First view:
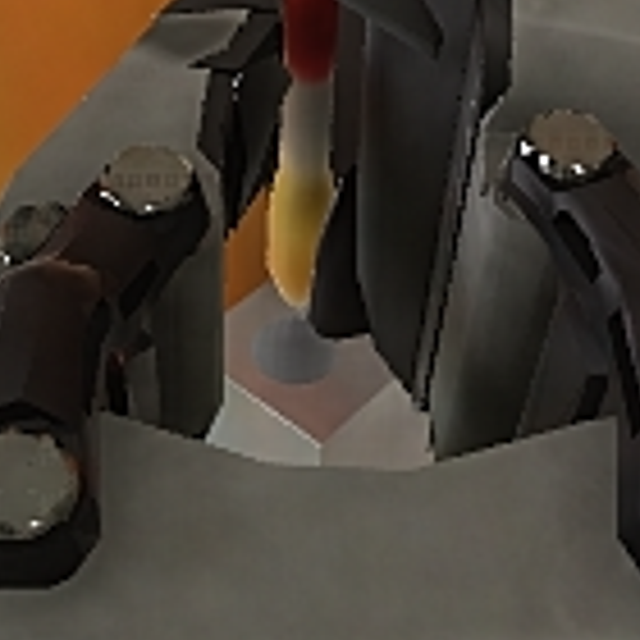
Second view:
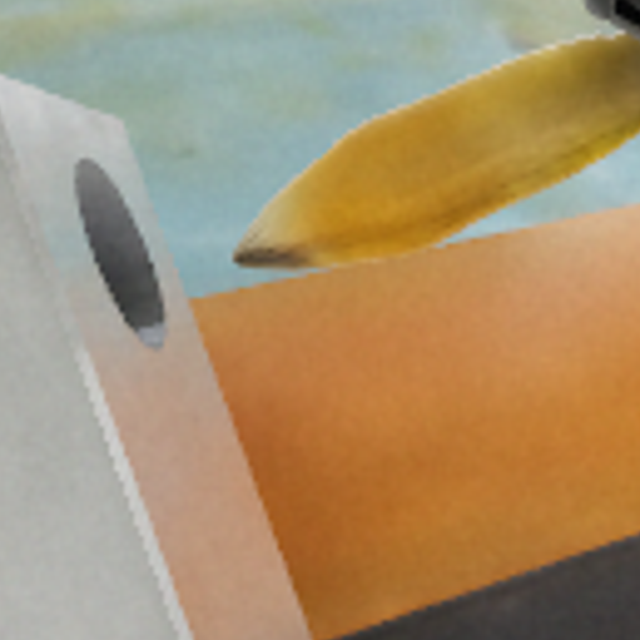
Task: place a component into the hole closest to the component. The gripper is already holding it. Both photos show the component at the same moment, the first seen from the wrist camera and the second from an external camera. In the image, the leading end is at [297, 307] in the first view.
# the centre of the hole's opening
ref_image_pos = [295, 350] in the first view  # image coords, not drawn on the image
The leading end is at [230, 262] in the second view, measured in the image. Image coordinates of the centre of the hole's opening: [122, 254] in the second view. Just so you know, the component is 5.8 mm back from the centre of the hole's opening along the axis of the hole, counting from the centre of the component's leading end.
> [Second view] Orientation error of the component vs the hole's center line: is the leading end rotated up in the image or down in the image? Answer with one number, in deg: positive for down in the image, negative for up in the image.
4.8
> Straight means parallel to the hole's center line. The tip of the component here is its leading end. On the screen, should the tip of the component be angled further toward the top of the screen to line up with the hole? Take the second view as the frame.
Yes
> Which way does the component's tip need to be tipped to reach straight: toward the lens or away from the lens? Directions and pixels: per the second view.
Toward the lens, by 3.9°.
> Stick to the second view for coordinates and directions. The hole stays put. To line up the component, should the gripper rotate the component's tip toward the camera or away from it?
Rotate the tip 3.9° toward the camera.
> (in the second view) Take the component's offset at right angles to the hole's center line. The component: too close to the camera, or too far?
Too far
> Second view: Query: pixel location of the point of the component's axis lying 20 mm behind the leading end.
[501, 139]
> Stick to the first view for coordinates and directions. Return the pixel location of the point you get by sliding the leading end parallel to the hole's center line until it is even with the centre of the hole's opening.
[296, 333]
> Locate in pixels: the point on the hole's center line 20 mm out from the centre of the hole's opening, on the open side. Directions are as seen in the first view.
[299, 257]
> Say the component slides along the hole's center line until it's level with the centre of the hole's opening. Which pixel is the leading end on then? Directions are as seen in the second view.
[145, 292]
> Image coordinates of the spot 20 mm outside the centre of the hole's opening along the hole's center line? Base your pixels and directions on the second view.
[414, 151]
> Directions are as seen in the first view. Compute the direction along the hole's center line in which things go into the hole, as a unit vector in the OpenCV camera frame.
[-0.02, 0.69, 0.73]
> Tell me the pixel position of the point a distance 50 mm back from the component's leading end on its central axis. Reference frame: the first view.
[311, 61]
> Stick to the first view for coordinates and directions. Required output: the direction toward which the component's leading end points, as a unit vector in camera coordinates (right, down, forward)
[-0.02, 0.61, 0.80]
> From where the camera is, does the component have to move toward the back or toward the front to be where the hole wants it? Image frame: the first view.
front
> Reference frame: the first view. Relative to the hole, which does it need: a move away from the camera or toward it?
toward
